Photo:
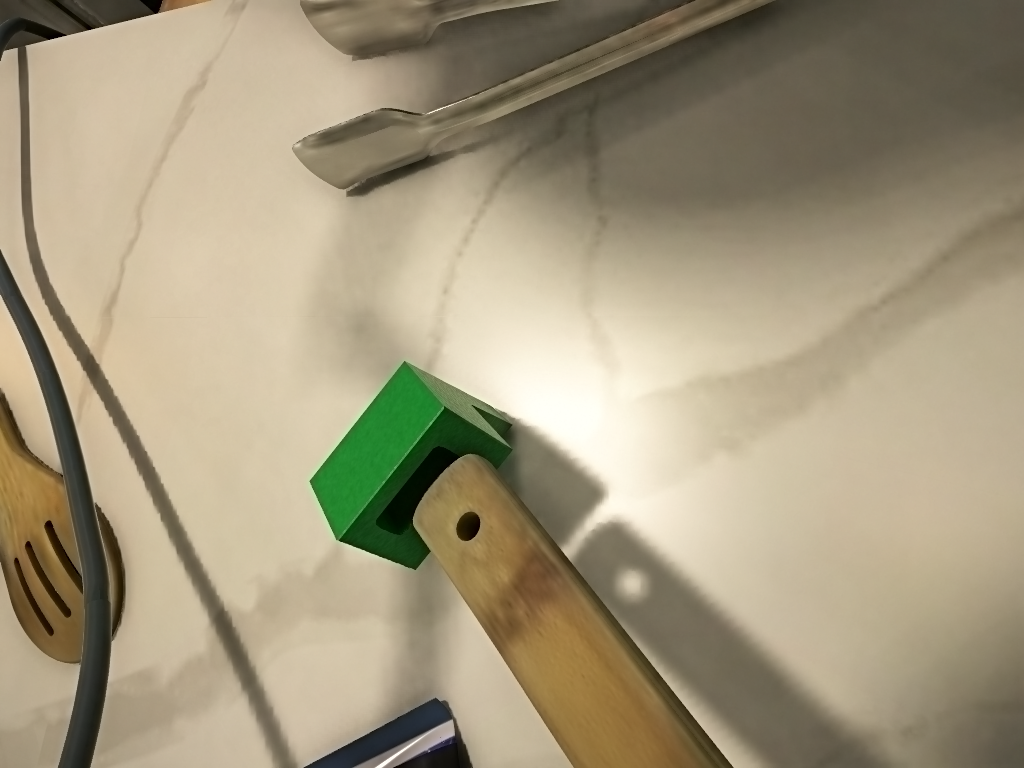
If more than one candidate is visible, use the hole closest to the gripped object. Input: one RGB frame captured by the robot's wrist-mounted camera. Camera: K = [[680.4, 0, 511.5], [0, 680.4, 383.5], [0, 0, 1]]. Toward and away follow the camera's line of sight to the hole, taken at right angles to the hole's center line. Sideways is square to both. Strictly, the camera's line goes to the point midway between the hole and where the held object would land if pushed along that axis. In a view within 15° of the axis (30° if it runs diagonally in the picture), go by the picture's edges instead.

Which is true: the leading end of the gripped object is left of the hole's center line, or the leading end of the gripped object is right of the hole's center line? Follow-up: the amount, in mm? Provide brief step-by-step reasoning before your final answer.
Leading end at (443, 483), hole at (419, 491)
Gap along the axis ≈ 2.6 mm
Pushed straight in, it lands at (439, 478)
Its miss has a component of 23.9 px right
Scale that way ≈ 3.8 px/mm
Offset = 23.9 / 3.8 = 6.3 mm
=> 6.3 mm right
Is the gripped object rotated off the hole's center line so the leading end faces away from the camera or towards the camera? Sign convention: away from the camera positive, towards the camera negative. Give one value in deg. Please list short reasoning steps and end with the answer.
Leading end at (443, 483)
50 mm back along its center line: (547, 625)
If it were straight, that would be at (538, 614)
The difference has a component of 14.3 px away from the camera
At about 2.73 px/mm, that's 14.3 / 2.73 = 5.2 mm
Its back end leans asin(5.2 / 50) = 6° that way, so its leading end points towards the camera
=> -6
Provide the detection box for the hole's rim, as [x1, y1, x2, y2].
[372, 443, 464, 537]
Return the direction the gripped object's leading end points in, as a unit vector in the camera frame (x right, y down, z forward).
[-0.52, -0.51, 0.69]
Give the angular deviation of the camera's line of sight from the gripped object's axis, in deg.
49
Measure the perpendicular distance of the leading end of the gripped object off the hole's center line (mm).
6.3
